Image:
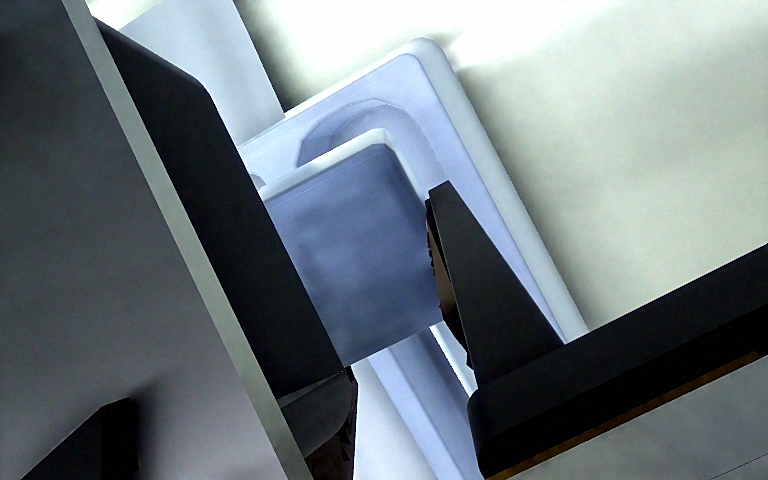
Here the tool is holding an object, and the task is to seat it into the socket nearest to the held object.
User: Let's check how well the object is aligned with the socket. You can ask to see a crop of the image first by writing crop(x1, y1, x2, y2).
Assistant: crop(250, 10, 680, 440)
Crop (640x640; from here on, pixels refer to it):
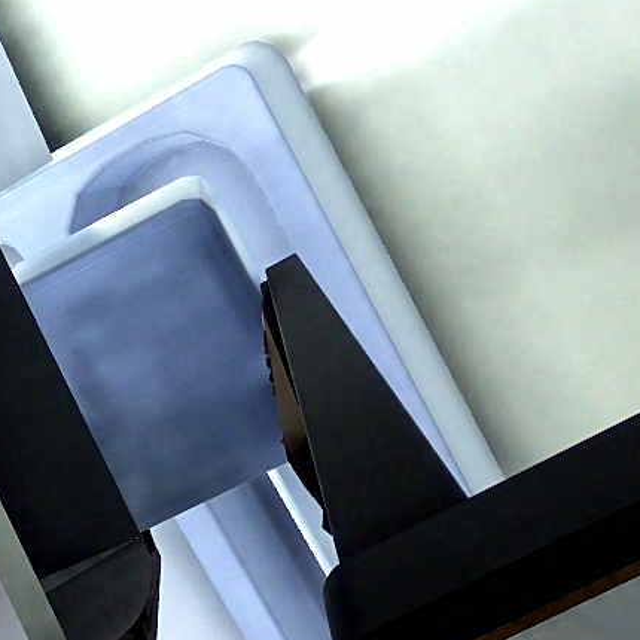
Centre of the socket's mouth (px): [182, 258]
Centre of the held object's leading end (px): [162, 331]
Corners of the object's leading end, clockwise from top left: [0, 270], [201, 165], [318, 389], [127, 483]
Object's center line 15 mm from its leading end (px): [159, 371]
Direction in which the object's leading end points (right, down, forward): [-0.01, -0.30, 0.95]
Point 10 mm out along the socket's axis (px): [170, 271]
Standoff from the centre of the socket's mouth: 68.1 mm
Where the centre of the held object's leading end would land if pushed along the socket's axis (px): [250, 226]
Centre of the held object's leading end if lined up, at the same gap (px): [66, 376]
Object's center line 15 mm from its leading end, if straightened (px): [131, 369]
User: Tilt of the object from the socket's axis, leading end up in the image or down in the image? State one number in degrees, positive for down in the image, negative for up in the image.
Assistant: 0
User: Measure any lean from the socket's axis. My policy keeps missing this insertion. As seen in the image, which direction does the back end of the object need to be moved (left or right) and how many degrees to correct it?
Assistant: Left, 12 degrees
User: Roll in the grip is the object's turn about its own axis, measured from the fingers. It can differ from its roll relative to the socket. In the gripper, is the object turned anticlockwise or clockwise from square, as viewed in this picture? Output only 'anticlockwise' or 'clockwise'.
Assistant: clockwise
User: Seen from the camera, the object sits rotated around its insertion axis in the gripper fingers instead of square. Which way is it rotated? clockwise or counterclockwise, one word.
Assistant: clockwise
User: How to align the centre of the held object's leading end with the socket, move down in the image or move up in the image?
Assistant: Down
